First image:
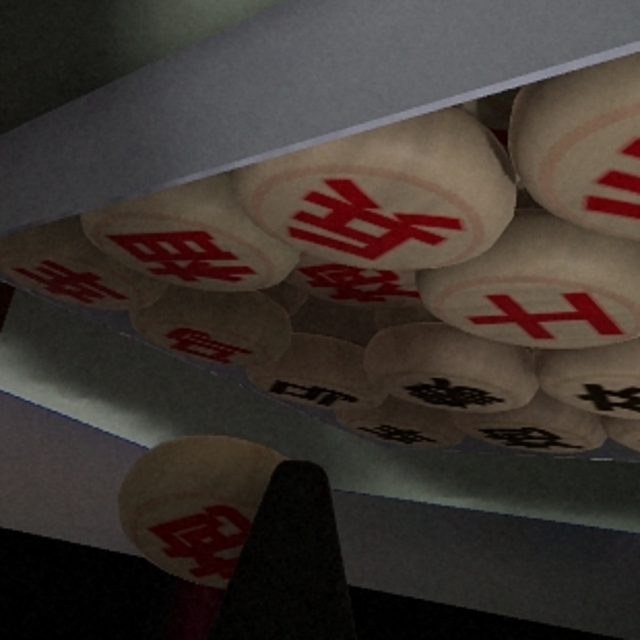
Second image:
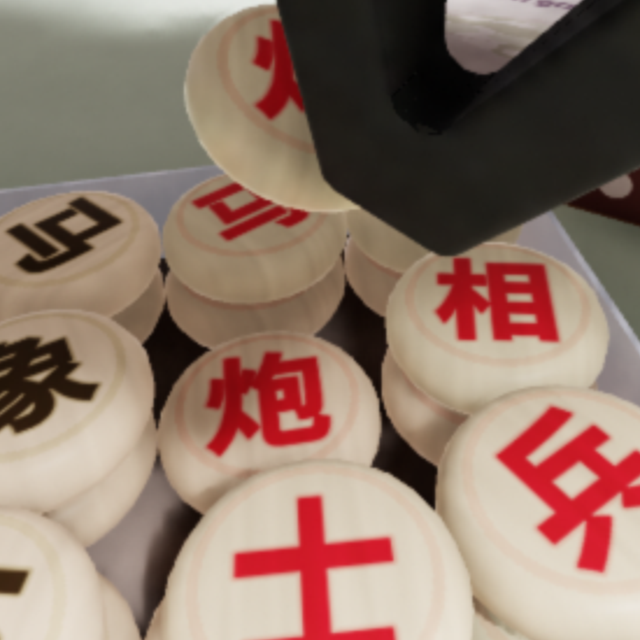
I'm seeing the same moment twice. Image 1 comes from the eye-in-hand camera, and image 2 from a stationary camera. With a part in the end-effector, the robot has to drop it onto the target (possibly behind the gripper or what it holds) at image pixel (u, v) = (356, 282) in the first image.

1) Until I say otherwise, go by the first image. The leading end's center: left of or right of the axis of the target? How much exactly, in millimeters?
left, 12.0 mm
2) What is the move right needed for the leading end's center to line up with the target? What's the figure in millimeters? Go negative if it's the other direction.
12.0
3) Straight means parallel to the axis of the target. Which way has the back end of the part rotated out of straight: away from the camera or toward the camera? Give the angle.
Toward the camera, 27.2°
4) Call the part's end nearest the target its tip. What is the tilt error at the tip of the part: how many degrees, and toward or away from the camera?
27.2° away from the camera
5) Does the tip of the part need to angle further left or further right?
Further right
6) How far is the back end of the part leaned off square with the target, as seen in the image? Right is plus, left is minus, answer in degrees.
1.7°
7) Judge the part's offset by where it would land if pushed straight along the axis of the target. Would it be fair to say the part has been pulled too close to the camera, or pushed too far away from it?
pushed
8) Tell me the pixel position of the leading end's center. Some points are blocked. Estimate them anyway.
(228,488)
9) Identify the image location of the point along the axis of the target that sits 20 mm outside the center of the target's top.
(334,422)
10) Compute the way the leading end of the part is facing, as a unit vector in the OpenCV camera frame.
[0.17, -0.63, 0.76]
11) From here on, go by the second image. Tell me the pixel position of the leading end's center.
(298,126)
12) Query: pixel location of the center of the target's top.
(267,398)
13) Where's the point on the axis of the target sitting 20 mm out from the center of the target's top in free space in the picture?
(251,266)
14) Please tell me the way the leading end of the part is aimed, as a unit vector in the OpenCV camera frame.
[-0.33, 0.64, 0.70]
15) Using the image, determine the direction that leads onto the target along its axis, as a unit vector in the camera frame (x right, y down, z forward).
[0.04, 0.86, 0.51]
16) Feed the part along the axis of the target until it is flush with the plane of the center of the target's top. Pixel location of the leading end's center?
(314,332)
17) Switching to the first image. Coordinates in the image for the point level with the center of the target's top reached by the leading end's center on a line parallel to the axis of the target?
(272,271)
